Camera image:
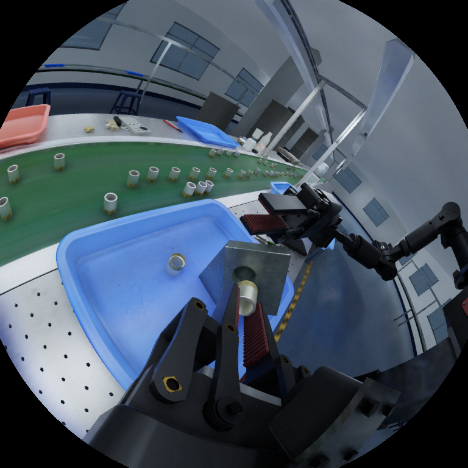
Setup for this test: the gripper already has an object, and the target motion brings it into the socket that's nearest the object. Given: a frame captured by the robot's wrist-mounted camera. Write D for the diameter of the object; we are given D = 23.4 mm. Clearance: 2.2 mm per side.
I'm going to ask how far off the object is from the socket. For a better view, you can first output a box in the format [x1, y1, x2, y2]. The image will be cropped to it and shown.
[190, 240, 290, 340]
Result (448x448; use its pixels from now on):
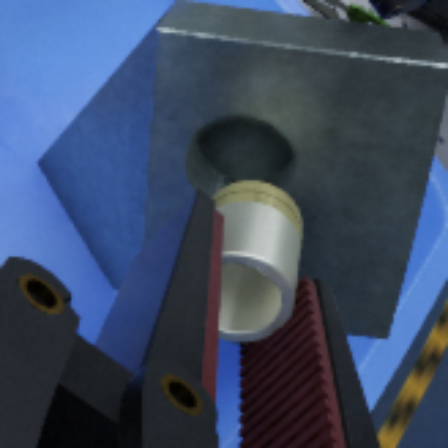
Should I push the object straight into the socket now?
Not yet. Shift the object 6 mm left and 6 mm to the near side. Then guide it straight in.
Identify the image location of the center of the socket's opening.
(240, 166)
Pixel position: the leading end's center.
(252, 223)
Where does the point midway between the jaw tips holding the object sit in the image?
(232, 284)
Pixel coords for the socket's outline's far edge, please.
(230, 213)
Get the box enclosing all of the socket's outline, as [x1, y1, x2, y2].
[184, 115, 296, 214]
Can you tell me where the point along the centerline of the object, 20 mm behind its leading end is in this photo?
(242, 272)
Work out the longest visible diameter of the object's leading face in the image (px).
99
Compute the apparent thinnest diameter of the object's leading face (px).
83
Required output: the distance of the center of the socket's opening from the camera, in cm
19.8 cm
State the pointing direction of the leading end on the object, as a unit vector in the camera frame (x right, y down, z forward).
[0.17, -0.24, 0.96]
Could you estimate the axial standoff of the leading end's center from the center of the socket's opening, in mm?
16
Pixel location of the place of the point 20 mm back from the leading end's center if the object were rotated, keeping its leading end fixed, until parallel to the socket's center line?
(243, 271)
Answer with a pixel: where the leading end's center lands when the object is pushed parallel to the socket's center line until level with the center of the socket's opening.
(258, 190)
